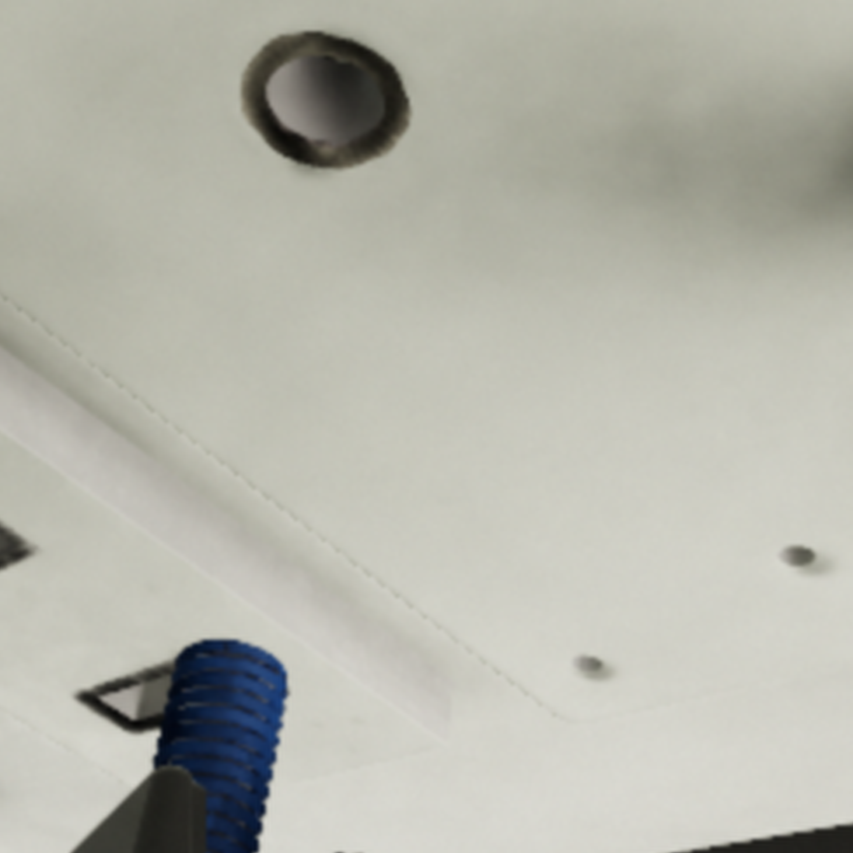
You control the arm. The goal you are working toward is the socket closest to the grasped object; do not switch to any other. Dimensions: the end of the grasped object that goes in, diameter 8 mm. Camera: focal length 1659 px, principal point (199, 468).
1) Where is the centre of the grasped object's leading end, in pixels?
(233, 669)

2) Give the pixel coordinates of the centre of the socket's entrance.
(324, 103)

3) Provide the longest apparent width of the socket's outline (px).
121

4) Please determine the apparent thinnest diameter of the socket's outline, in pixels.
92

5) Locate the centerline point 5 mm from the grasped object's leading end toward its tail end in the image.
(219, 733)

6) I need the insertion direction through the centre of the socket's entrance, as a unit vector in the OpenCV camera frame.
[0.20, -0.80, 0.57]

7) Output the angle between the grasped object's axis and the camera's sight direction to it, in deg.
61

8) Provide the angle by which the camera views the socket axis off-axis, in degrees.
42

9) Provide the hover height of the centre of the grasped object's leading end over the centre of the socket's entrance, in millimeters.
38.7

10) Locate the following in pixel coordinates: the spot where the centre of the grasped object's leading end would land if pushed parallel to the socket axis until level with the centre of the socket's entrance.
(319, 262)

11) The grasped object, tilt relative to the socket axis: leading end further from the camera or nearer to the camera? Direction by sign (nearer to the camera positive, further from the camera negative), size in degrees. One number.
-1

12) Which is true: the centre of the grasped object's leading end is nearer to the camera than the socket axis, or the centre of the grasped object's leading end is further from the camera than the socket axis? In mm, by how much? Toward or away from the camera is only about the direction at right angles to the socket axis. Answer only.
17.0 mm further

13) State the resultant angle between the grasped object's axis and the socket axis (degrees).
1
